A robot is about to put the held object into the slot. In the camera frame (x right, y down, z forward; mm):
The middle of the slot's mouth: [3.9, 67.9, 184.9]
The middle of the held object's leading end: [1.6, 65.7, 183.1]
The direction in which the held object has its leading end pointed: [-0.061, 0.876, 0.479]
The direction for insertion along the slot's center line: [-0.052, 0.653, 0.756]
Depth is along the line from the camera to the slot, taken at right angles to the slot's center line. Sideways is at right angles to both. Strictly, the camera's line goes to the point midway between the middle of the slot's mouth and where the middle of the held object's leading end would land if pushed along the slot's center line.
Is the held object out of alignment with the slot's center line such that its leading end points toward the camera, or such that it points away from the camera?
toward
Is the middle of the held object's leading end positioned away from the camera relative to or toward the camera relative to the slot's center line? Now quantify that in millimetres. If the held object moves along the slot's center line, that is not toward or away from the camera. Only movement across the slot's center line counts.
away, 0.1 mm
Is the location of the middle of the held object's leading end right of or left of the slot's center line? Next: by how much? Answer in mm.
left, 2.5 mm
